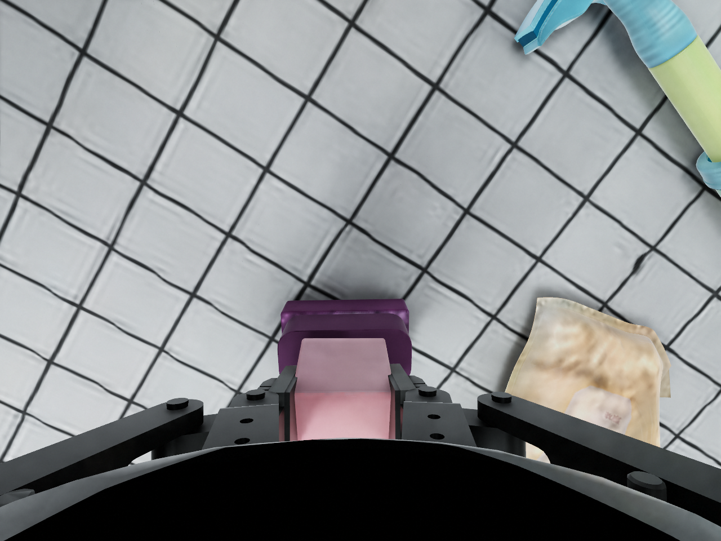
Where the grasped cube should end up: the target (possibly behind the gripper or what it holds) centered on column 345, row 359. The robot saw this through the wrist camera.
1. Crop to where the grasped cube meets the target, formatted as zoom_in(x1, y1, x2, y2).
zoom_in(200, 240, 490, 530)
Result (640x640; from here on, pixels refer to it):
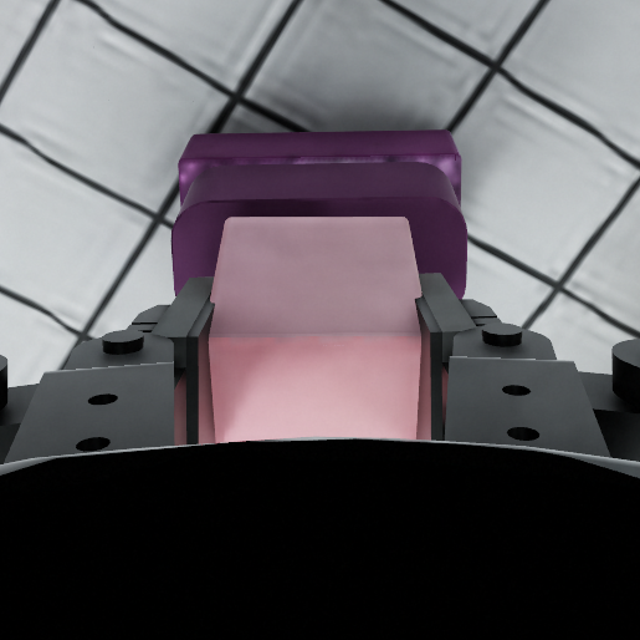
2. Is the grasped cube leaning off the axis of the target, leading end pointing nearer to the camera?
Yes
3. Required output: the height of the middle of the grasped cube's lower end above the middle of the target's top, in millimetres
13
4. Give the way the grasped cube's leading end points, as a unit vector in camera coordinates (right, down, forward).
[-0.04, -0.37, 0.93]
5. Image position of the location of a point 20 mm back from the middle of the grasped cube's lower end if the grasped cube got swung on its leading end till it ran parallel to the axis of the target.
(314, 350)
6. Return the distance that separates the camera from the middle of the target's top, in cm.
17.1 cm
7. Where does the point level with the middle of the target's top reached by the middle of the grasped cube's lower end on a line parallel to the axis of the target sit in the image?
(317, 256)
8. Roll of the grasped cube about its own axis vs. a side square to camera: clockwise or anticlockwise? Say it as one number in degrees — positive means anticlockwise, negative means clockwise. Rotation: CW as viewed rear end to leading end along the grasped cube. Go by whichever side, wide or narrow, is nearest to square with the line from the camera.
-0.2
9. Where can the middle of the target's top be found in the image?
(320, 263)
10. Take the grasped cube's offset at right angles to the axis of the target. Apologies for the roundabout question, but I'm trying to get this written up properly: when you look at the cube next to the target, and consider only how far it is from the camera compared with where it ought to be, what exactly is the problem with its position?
It's too close to the camera
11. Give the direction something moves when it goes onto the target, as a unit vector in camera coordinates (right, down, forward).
[-0.03, -0.24, 0.97]
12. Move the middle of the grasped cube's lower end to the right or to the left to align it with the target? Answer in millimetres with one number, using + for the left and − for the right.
-1
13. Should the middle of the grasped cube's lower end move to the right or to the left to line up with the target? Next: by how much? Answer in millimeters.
1 mm right
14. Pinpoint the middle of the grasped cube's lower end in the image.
(316, 288)
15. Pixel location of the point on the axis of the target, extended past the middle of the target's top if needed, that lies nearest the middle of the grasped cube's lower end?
(319, 296)
